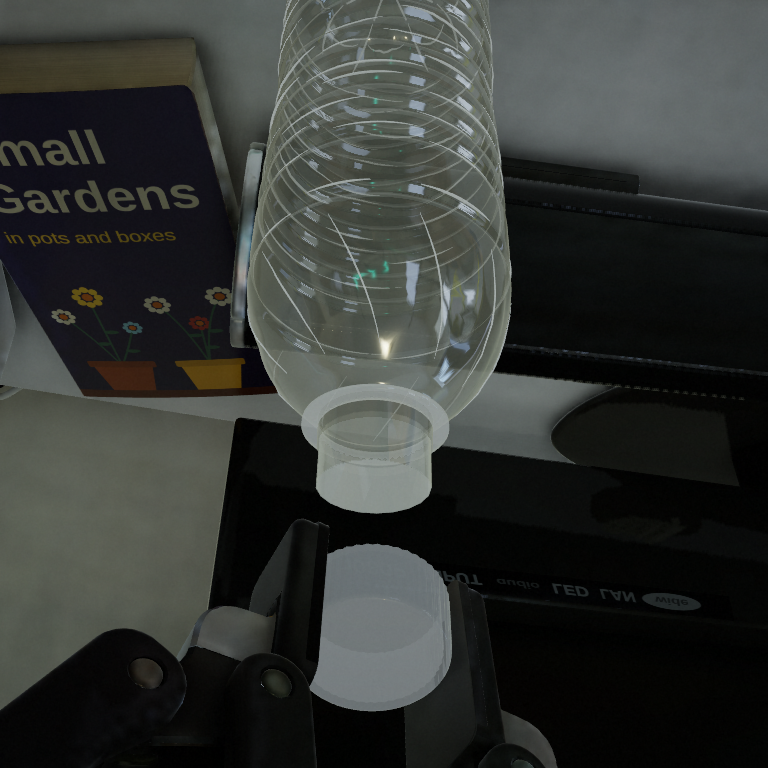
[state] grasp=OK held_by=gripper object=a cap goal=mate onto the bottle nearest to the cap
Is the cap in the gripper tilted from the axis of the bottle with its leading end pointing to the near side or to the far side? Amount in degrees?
27 degrees to the far side

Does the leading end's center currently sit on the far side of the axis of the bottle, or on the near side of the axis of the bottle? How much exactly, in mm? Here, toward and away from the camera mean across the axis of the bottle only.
2.0 mm to the near side

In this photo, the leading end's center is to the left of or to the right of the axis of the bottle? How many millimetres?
0.4 mm right

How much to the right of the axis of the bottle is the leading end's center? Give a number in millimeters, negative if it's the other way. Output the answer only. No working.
+0.4

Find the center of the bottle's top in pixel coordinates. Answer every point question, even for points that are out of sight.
(373, 488)

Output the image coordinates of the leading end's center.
(372, 603)

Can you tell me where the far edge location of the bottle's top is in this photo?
(372, 514)

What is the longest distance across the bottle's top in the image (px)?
116

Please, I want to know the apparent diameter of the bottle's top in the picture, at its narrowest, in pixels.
54

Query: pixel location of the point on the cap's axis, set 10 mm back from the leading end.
(371, 643)

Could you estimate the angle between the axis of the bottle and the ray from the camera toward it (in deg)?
62

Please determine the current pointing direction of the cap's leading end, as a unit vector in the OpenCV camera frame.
[0.01, -0.48, 0.88]

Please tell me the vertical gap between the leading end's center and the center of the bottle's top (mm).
25.5

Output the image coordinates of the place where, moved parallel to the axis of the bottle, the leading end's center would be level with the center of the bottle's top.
(375, 483)

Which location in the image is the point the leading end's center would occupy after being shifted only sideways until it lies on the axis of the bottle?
(370, 607)
